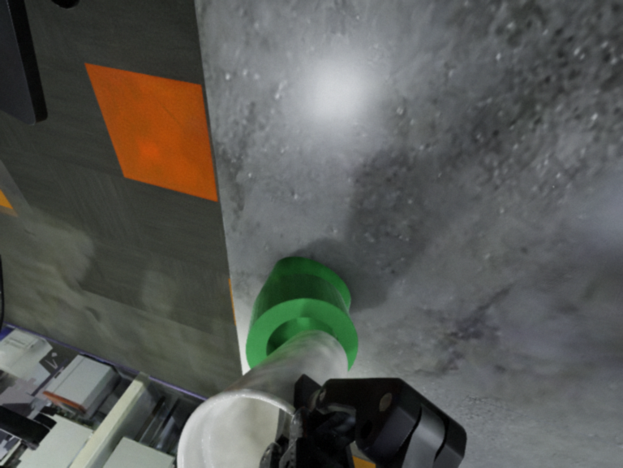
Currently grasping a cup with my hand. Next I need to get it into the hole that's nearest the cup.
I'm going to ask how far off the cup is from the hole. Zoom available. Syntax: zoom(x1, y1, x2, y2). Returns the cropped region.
zoom(210, 248, 430, 468)
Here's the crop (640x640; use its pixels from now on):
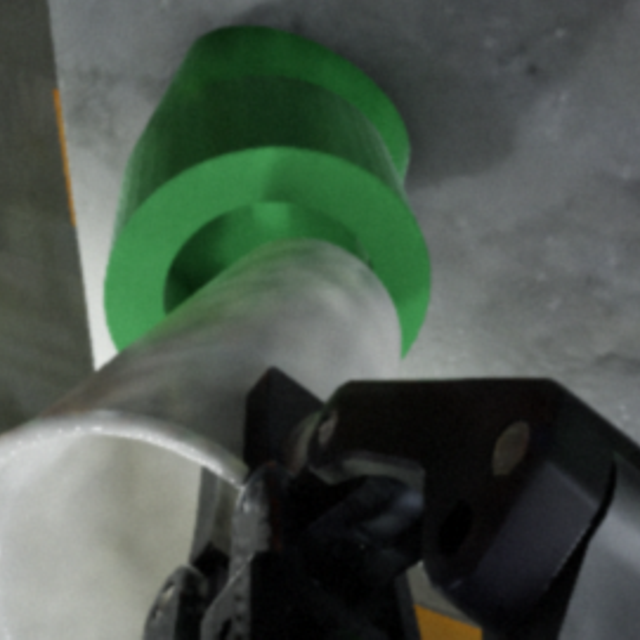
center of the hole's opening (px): [270, 295]
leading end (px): [306, 331]
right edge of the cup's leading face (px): [400, 327]
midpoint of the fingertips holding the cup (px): [276, 433]
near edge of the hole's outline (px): [256, 203]
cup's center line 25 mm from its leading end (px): [287, 364]
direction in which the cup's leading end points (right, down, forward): [0.24, -0.01, 0.97]
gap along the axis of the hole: 17.8 mm
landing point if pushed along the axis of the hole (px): [300, 297]
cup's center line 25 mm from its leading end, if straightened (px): [314, 385]
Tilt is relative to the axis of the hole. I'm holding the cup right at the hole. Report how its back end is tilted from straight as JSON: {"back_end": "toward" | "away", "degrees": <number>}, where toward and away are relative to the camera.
{"back_end": "toward", "degrees": 18}
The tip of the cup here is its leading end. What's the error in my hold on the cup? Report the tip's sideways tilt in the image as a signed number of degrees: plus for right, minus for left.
17°
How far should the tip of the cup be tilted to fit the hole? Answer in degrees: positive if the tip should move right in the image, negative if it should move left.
-17°
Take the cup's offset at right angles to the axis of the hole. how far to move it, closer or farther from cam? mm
closer, 2.7 mm
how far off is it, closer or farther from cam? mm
farther, 2.7 mm
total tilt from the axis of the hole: 25 degrees
